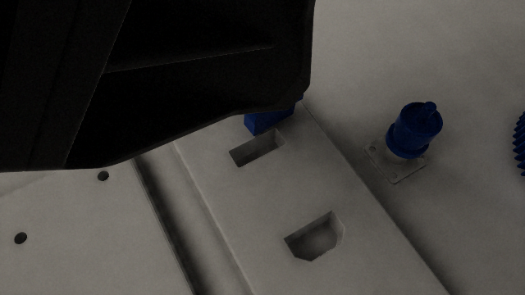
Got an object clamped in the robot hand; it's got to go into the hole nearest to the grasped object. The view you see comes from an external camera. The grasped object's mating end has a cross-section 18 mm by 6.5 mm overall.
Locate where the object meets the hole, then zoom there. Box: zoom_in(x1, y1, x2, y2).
zoom_in(180, 60, 330, 210)
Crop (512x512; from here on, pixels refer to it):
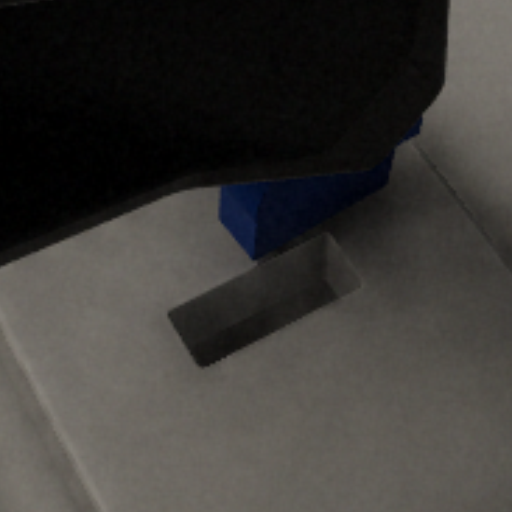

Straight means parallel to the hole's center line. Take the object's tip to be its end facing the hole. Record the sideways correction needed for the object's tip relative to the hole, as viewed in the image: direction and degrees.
Right, 4°

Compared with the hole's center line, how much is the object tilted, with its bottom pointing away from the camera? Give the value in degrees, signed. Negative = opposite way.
-3

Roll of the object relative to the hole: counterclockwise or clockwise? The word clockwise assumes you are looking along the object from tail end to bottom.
counterclockwise

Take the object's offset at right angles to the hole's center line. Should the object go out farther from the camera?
No

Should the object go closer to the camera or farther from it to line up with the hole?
Closer

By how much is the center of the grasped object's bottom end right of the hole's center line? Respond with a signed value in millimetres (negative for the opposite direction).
4.0

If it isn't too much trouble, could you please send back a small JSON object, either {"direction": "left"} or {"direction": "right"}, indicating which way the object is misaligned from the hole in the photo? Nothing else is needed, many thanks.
{"direction": "right"}
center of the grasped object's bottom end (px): [304, 201]
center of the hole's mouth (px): [266, 298]

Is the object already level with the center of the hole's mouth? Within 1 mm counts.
yes
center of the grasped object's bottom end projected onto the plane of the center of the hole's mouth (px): [304, 205]
